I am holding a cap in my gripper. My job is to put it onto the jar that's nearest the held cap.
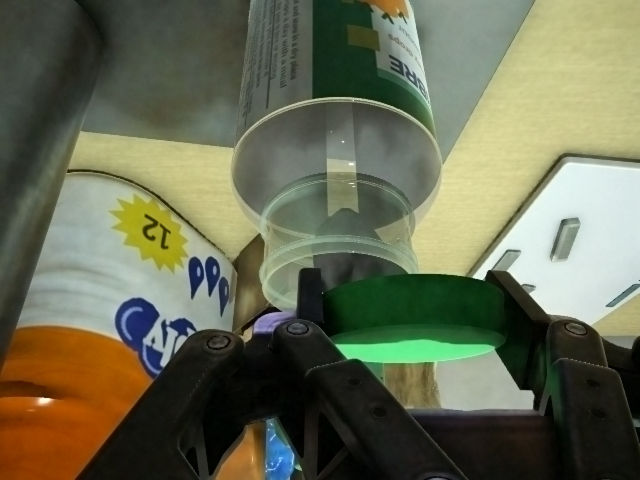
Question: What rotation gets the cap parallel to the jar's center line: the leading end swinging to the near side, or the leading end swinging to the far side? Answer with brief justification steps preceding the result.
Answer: If it were straight, the cap would be seen about 65° from end-on
It's seen about 74° from end-on
Its tail end leans 74 - 65 = 9° to the far side, so its leading end points to the near side
=> Far side
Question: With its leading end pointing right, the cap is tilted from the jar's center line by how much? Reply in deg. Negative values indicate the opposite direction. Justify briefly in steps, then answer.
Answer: Leading end at [407, 304]
10 mm back along its center line: [409, 335]
If it were straight, that would be at [410, 333]
The difference has a component of 0.9 px left
At about 3.22 px/mm, that's 0.9 / 3.22 = 0.3 mm
Its tail end leans asin(0.3 / 10) = 2° that way, so its leading end points right
=> 2
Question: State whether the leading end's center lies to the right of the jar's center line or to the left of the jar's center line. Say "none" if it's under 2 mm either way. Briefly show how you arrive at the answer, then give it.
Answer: Leading end at [407, 304], jar at [339, 291]
Gap along the axis ≈ 6.7 mm
Pushed straight on, it lands at [405, 286]
Its miss has a component of 66.1 px right
Scale that way ≈ 3.01 px/mm
Offset = 66.1 / 3.01 = 22.0 mm
=> Right
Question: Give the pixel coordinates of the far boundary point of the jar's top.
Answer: [345, 322]
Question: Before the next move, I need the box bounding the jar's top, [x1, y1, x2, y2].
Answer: [262, 250, 416, 322]
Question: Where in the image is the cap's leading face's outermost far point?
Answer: [404, 326]
